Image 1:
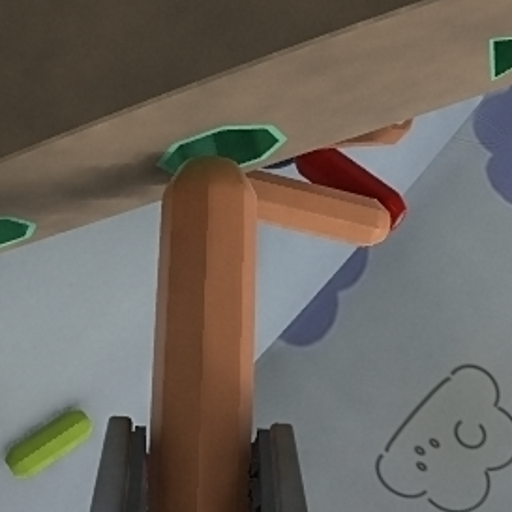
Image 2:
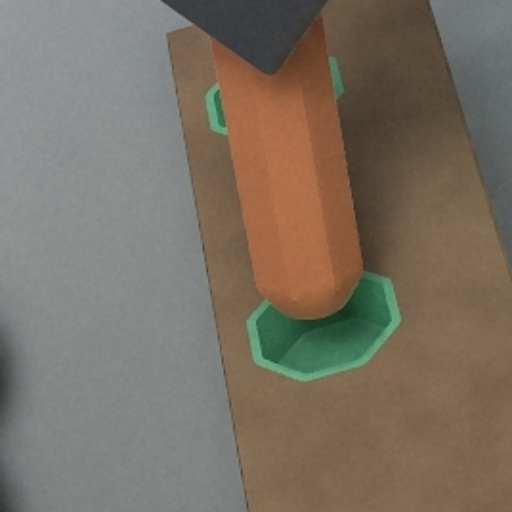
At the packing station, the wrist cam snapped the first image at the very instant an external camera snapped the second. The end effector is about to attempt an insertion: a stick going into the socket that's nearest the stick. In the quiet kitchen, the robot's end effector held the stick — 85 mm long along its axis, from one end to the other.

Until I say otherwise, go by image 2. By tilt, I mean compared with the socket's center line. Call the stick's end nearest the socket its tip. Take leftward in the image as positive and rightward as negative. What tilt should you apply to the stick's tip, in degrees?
-8°

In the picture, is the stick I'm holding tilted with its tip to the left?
Yes

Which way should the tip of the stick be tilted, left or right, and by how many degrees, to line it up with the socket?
Right, 8 degrees

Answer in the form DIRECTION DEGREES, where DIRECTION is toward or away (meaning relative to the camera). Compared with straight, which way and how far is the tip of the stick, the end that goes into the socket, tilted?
toward 12

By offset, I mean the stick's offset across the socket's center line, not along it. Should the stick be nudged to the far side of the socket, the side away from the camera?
No

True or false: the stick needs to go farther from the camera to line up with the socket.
False
